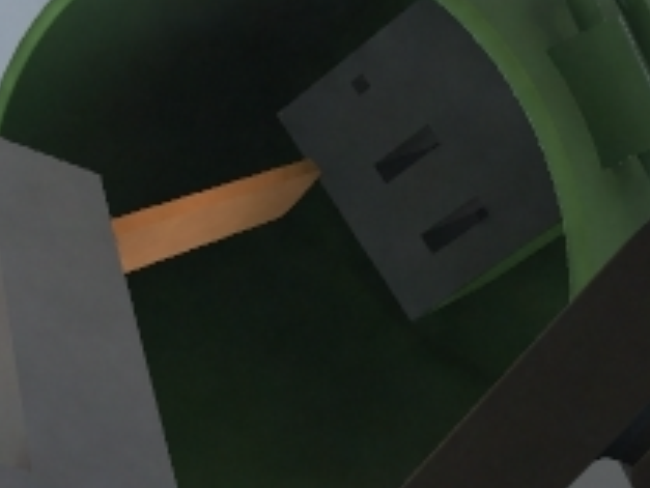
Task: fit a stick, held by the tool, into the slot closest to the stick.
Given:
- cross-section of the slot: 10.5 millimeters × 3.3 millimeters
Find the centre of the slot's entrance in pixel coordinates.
(406, 154)
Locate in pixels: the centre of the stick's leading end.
(299, 186)
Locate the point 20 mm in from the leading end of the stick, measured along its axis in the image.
(218, 213)
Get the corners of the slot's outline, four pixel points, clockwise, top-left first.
(373, 165), (428, 123), (441, 143), (386, 184)
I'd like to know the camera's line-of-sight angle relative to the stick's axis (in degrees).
31
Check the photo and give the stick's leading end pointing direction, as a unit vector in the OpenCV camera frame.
[0.53, -0.17, 0.83]
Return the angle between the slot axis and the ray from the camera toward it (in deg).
26
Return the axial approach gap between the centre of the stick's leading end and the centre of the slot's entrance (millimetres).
25
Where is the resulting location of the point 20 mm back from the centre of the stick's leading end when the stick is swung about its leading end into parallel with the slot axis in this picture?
(219, 211)
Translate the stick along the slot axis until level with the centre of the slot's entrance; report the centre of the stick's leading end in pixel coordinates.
(383, 160)
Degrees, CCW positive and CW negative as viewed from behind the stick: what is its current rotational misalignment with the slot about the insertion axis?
10°
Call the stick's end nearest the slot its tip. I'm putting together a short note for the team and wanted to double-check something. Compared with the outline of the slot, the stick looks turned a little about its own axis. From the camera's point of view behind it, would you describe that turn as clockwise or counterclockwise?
Counterclockwise
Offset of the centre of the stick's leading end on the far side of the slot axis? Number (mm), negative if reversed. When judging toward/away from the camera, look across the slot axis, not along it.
4
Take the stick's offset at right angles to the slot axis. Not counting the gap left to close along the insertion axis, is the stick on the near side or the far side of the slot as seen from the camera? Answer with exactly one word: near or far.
far
